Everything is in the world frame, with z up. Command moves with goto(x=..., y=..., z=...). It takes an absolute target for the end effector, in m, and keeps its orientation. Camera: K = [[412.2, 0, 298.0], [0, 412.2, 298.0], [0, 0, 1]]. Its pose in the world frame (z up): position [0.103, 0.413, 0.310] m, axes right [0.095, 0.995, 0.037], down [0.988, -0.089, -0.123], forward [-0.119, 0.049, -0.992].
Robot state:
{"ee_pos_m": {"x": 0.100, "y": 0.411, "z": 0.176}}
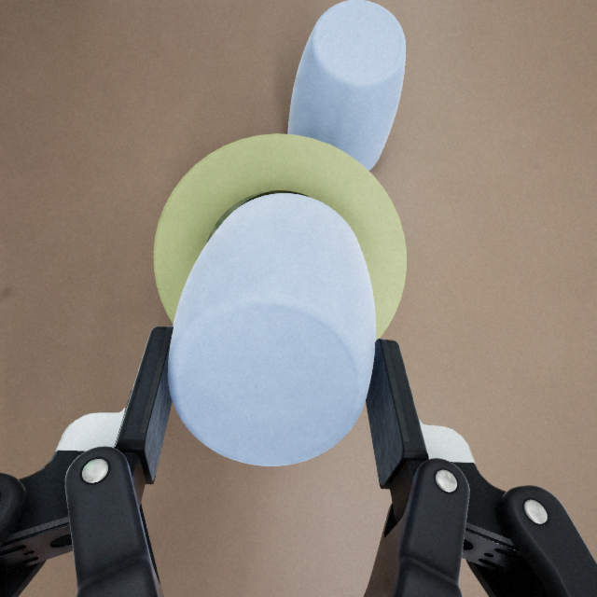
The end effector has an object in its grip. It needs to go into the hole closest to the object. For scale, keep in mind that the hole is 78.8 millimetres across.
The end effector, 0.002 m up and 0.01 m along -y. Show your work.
Now at {"x": 0.100, "y": 0.411, "z": 0.176}
Move by {"x": 0.000, "y": -0.010, "z": 0.002}
x: 0.100 + 0.000 = 0.100
y: 0.411 - 0.010 = 0.401
z: 0.176 + 0.002 = 0.178
=> goto(x=0.100, y=0.401, z=0.178)
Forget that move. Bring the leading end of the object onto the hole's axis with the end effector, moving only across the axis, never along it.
goto(x=0.099, y=0.408, z=0.176)
